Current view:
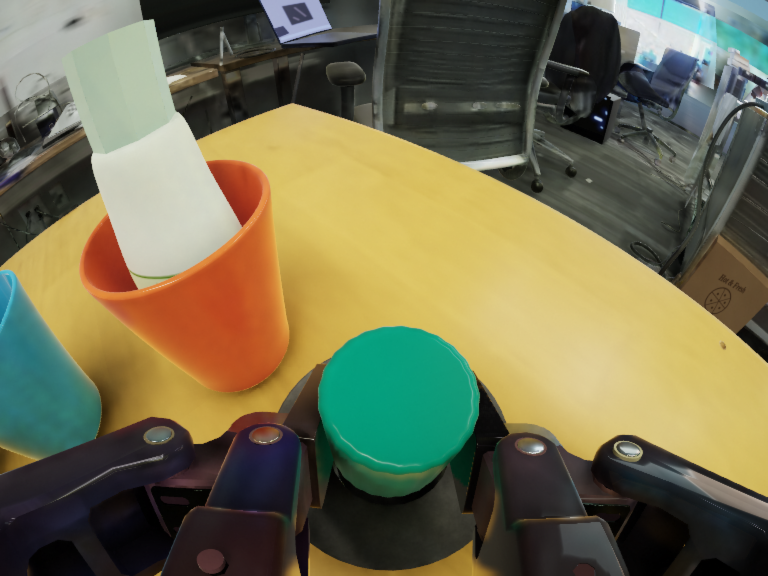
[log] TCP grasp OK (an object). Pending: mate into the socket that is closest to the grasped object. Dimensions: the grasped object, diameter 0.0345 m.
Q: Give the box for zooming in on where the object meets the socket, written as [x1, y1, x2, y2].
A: [240, 326, 490, 576]
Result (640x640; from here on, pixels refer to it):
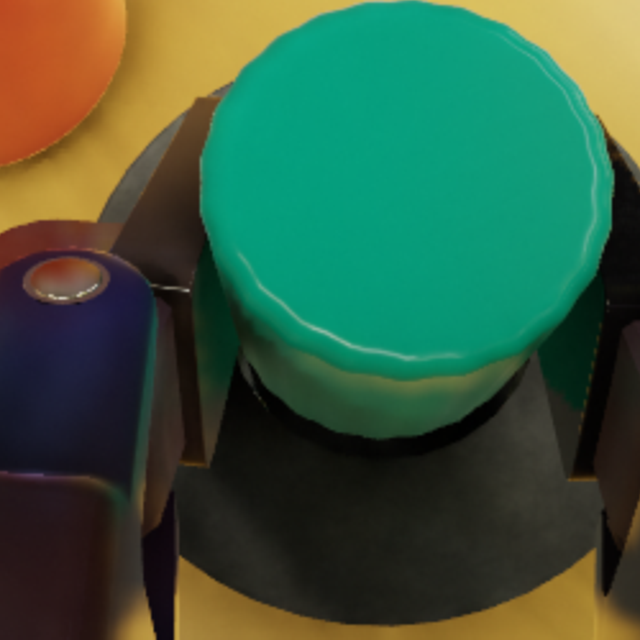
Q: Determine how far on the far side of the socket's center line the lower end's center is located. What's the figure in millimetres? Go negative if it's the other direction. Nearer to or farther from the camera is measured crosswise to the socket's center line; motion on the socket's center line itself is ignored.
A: 0
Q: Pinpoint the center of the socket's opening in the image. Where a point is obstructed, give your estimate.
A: (384, 309)
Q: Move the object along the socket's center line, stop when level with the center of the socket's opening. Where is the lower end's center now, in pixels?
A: (382, 305)
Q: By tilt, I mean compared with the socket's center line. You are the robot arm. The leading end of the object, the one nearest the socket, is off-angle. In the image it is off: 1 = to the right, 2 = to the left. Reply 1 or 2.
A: 2
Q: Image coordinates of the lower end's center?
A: (382, 295)
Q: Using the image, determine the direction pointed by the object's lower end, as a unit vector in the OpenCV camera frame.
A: [-0.04, 0.66, 0.75]
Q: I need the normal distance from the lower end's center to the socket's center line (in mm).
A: 0 mm
